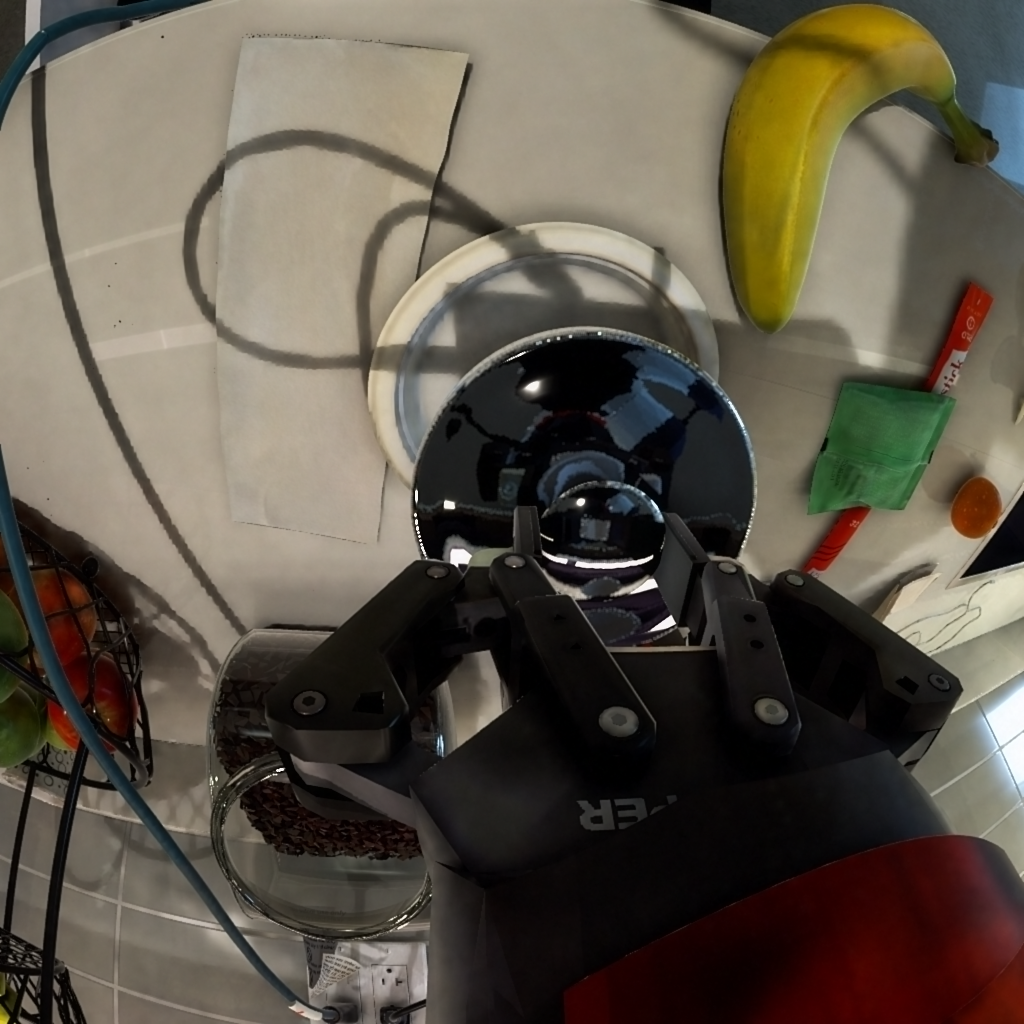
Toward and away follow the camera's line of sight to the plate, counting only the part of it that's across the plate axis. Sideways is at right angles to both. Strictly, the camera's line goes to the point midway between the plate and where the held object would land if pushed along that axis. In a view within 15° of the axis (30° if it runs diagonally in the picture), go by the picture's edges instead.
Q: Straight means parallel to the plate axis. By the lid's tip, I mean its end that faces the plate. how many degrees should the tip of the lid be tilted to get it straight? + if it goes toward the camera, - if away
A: +21.4°
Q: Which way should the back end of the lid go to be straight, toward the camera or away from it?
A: Away from the camera, by 21.4°.
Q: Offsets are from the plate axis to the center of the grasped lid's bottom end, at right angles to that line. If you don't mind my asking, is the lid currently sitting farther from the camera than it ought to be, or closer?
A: farther
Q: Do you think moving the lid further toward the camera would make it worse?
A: No
